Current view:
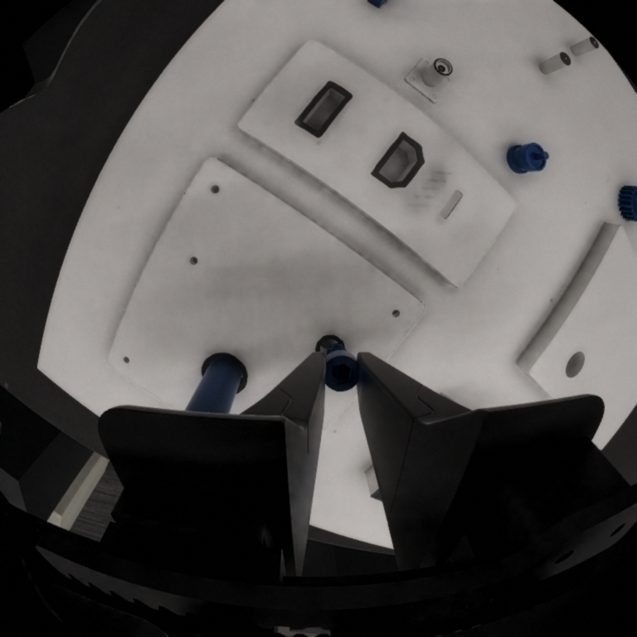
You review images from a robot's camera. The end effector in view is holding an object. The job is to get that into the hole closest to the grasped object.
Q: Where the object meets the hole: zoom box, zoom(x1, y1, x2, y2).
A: zoom(300, 330, 400, 430)
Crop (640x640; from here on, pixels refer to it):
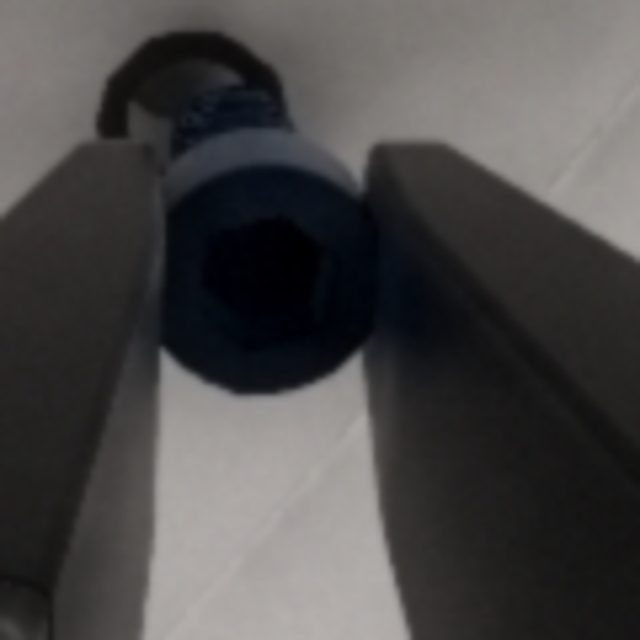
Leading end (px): (232, 144)
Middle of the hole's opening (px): (192, 120)
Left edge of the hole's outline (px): (128, 135)
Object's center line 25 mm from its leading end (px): (259, 263)
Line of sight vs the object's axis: 15.1°
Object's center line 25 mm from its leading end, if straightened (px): (278, 335)

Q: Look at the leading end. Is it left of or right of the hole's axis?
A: Right

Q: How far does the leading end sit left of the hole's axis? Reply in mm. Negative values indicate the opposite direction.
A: -2

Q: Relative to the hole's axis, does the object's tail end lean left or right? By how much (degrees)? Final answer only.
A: Left, 0.5°

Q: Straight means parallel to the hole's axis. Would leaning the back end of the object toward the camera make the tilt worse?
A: Yes
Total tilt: 10.1°
